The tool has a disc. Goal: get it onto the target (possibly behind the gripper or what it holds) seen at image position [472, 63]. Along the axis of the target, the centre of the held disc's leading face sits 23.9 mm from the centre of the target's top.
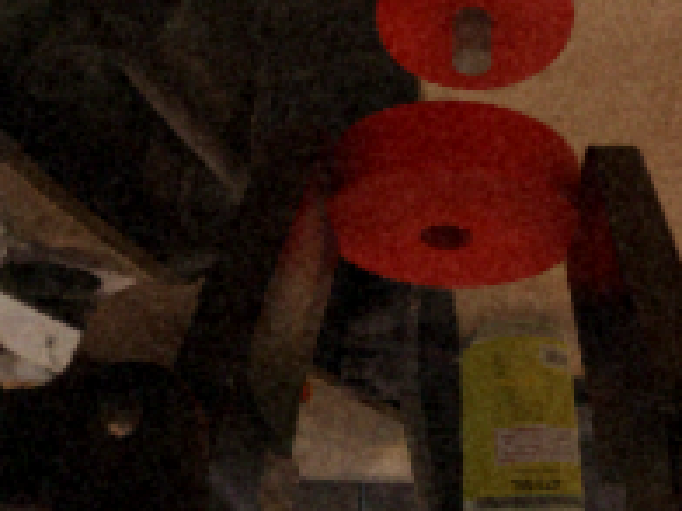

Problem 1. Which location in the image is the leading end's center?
(453, 177)

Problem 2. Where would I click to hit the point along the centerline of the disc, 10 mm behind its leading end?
(451, 238)

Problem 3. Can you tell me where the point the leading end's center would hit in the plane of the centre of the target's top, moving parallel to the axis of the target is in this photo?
(456, 62)

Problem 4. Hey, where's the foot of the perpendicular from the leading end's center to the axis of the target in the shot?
(471, 177)

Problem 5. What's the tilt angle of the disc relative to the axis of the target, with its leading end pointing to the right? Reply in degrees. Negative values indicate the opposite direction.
1

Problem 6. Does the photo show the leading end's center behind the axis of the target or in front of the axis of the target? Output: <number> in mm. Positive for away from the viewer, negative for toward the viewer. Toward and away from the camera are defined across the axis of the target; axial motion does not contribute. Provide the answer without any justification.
0.0

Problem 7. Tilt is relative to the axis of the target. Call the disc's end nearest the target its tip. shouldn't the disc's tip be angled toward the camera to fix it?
no

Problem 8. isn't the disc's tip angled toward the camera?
yes
